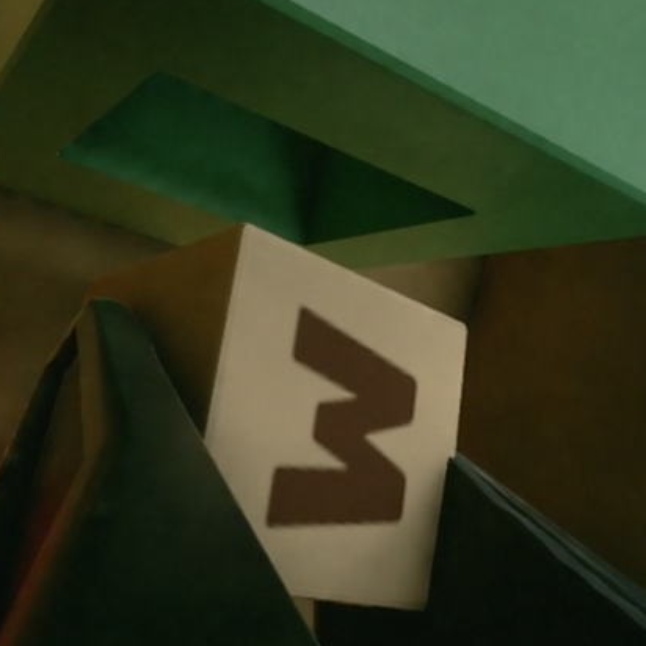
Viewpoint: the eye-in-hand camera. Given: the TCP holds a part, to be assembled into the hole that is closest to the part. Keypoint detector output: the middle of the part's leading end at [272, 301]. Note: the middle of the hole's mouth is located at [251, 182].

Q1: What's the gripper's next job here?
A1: Tilt the part's back end 3° left and 9° to the far side, pivoting on its leading end. Twist it 8° counterclockwise, as seen from its back end. Move the part 5 mm left. Then slide it straight in.
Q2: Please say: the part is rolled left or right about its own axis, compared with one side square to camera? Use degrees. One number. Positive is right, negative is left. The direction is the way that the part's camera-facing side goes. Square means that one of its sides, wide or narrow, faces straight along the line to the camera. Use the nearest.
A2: 35
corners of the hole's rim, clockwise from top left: [54, 155], [158, 68], [481, 213], [303, 246]
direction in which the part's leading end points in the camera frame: [0.15, -0.95, 0.27]
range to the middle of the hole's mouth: 9.0 cm
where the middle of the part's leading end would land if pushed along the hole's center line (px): [298, 193]
